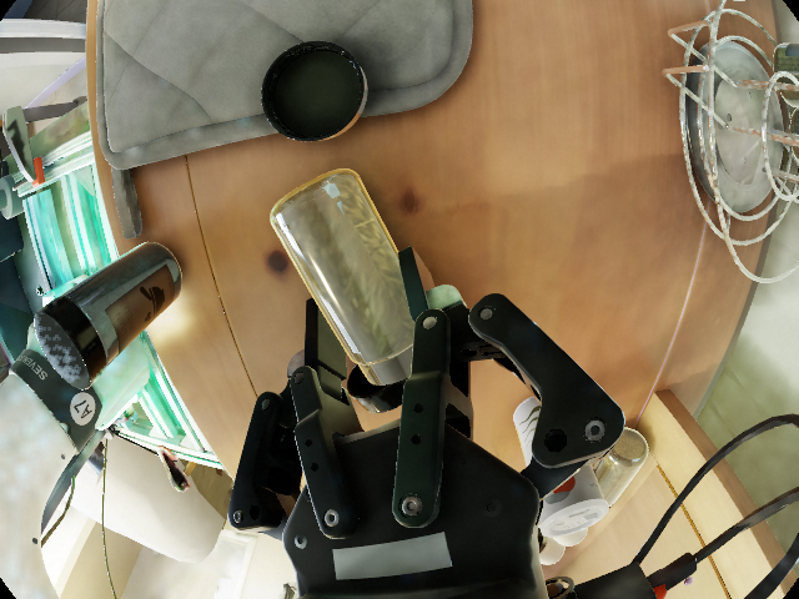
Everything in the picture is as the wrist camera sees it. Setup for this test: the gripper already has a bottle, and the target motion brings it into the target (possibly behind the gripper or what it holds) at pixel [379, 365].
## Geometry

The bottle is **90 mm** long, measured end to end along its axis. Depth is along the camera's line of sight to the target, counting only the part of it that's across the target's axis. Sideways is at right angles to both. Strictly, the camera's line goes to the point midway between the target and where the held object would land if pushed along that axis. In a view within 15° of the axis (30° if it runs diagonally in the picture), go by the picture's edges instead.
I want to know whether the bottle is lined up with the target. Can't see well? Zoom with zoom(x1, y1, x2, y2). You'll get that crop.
zoom(200, 130, 560, 490)
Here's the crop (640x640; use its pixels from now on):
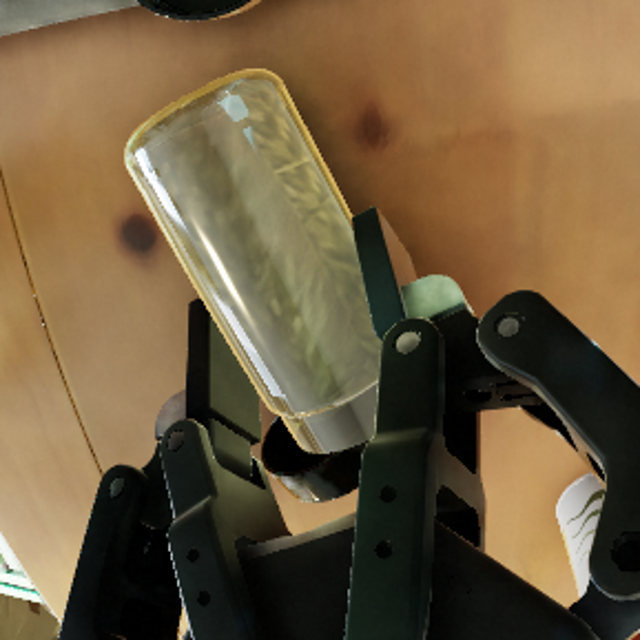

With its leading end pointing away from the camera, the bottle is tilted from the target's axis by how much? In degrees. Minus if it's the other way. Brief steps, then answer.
If it were straight, the bottle would be seen about 59° from end-on
It's seen about 65° from end-on
Its back end leans 65 - 59 = 6° farther from the camera, so its leading end points closer to the camera
Final answer: -6

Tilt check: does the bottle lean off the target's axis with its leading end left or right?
Left

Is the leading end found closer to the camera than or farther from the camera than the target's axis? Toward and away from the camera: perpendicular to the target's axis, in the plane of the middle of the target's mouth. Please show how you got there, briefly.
Leading end at (360, 405), target at (318, 418)
Gap along the axis ≈ 4.7 mm
Pushed straight in, it lands at (369, 417)
Its miss has a component of 30.4 px closer to the camera
Scale that way ≈ 1.77 px/mm
Offset = 30.4 / 1.77 = 17.2 mm
Final answer: Closer

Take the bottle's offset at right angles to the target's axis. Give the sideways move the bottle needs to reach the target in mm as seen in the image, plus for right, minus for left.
-11.7 mm

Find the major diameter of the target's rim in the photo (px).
138

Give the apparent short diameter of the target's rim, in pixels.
68

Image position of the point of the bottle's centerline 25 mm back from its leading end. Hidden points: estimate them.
(316, 328)

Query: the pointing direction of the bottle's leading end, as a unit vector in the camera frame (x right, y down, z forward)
[0.45, 0.85, 0.27]

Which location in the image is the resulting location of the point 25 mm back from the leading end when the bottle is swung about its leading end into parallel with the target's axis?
(308, 337)
